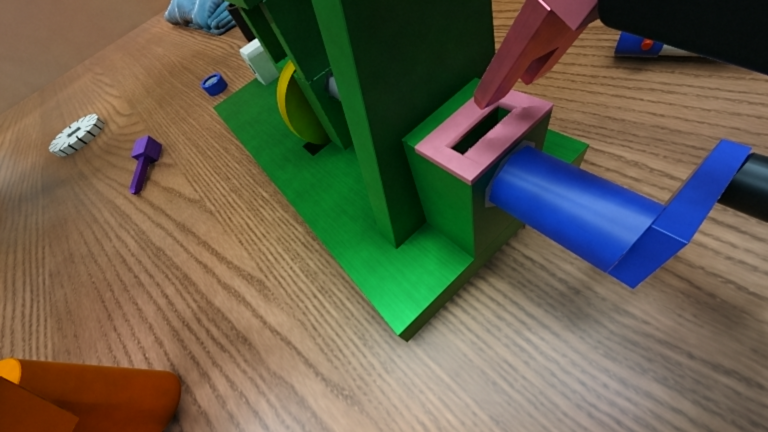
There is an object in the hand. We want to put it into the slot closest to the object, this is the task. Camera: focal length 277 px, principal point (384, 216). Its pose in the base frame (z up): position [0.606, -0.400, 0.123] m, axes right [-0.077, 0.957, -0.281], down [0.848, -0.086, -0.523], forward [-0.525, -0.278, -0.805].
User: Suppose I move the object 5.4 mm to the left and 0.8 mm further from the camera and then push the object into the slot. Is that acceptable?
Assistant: No. Swing the object's back end 25° to the left and 11° further from the camera, pivoting on its bottom. Roll it 7° anticlockwise, as seen from its back end. Then make that move, and guide it straight in.
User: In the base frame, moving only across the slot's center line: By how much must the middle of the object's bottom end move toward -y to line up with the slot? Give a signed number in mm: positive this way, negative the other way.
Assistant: 5.2
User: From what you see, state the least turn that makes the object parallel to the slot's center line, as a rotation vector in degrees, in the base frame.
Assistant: [23, -14, 0]
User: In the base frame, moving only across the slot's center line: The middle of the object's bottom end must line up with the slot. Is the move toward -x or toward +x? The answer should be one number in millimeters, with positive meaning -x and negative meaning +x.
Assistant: 1.6
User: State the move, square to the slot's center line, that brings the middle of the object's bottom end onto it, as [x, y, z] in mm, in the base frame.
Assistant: [-1.6, -5.2, 0.0]
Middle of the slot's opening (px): (481, 125)
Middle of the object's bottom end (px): (506, 90)
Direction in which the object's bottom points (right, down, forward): [-0.10, 0.31, 0.95]
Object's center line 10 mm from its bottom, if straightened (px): (510, 46)
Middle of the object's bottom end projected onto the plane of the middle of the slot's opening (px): (503, 126)
